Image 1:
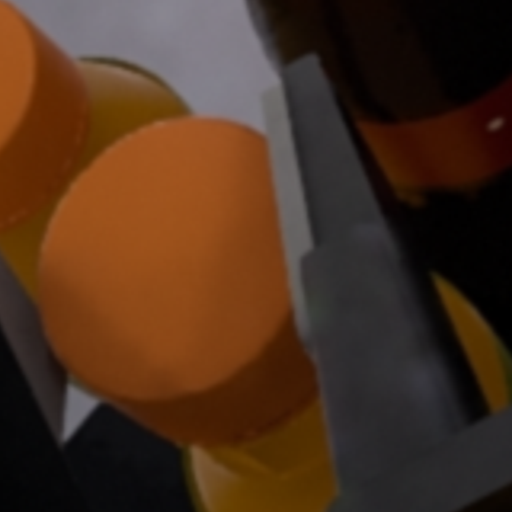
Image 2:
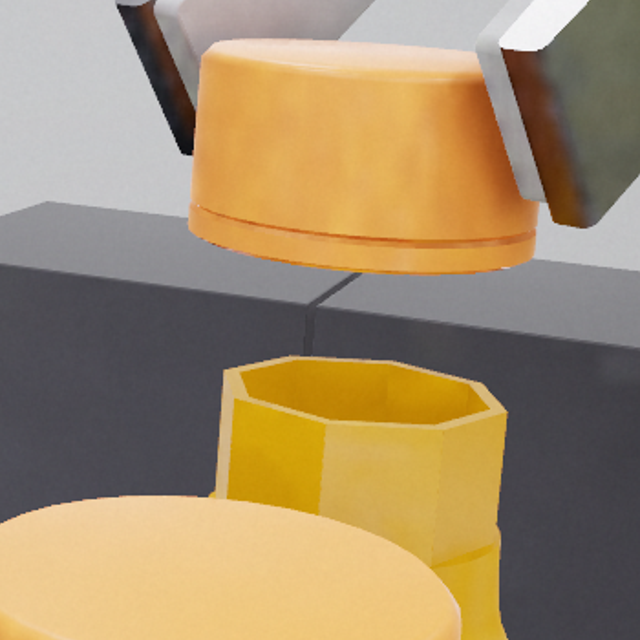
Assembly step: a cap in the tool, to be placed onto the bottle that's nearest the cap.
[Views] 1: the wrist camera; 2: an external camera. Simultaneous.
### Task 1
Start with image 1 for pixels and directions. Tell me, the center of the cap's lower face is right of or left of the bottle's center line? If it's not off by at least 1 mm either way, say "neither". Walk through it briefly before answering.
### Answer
Leading end at (229, 302), bottle at (245, 337)
Gap along the axis ≈ 13.6 mm
Pushed straight on, it lands at (269, 337)
Its miss has a component of 24.4 px right
Scale that way ≈ 7.77 px/mm
Offset = 24.4 / 7.77 = 3.1 mm
Answer: right
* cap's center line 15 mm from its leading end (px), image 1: (179, 259)
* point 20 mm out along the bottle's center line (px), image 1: (182, 285)
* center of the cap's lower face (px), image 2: (358, 242)
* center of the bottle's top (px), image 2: (361, 390)
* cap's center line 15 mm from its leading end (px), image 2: (372, 83)
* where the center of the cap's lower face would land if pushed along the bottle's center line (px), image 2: (347, 381)
